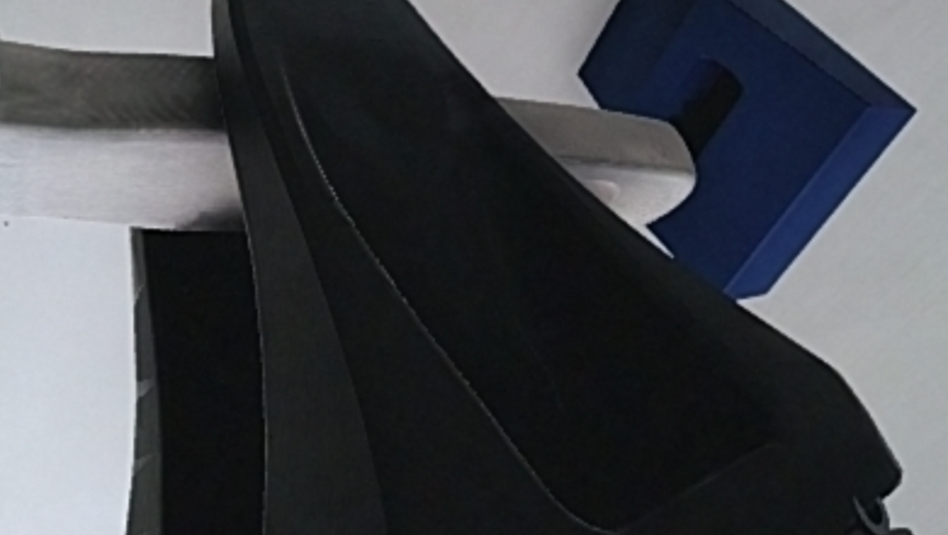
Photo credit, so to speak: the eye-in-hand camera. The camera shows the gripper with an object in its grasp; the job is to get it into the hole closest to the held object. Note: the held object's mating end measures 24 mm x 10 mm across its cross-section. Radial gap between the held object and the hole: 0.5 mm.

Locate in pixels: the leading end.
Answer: [662, 186]
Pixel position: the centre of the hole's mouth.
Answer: [685, 124]
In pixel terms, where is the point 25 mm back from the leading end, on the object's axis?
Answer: [551, 175]
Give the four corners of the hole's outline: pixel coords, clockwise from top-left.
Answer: [702, 49], [747, 85], [669, 197], [631, 159]
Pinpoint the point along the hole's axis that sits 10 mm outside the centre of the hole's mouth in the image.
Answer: [651, 123]
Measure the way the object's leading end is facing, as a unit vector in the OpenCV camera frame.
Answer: [0.81, 0.11, 0.58]
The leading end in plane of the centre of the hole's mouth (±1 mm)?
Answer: no
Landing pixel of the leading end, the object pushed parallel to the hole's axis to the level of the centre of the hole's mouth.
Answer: [706, 184]
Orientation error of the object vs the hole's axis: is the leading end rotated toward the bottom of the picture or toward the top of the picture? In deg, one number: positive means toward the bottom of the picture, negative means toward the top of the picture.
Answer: 4.7
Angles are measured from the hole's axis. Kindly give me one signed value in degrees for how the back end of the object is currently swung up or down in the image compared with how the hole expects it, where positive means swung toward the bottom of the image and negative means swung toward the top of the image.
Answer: -4.7°
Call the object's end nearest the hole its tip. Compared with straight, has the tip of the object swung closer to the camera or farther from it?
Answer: closer
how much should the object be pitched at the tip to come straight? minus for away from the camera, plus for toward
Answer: -3.3°
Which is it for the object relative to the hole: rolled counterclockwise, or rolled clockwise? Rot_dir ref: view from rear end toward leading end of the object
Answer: clockwise
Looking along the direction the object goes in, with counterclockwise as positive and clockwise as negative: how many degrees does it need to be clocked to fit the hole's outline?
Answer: 20.0°
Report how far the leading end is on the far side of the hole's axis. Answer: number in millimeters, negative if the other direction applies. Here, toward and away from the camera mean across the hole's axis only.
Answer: -4.0
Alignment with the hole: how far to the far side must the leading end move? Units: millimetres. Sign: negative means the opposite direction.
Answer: 4.0
